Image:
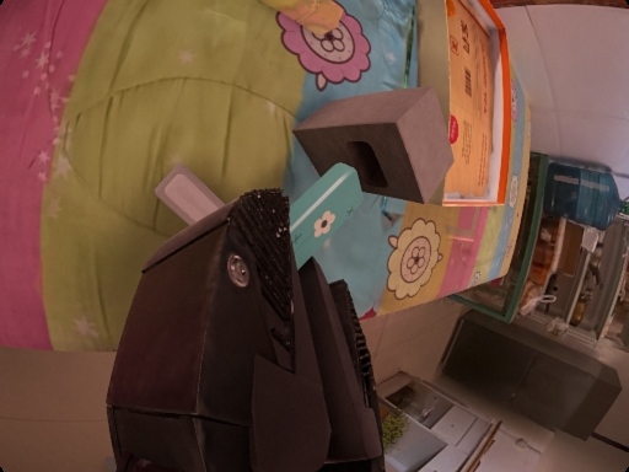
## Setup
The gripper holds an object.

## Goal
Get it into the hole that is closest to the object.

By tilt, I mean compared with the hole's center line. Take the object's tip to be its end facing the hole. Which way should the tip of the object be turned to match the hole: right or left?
Left
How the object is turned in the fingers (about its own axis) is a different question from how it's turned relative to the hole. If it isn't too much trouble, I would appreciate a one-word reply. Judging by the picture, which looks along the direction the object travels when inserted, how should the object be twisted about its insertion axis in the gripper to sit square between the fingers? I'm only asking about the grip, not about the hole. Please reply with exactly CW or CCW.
CCW
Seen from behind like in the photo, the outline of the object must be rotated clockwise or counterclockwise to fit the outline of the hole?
counterclockwise
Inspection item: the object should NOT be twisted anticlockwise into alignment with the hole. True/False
False
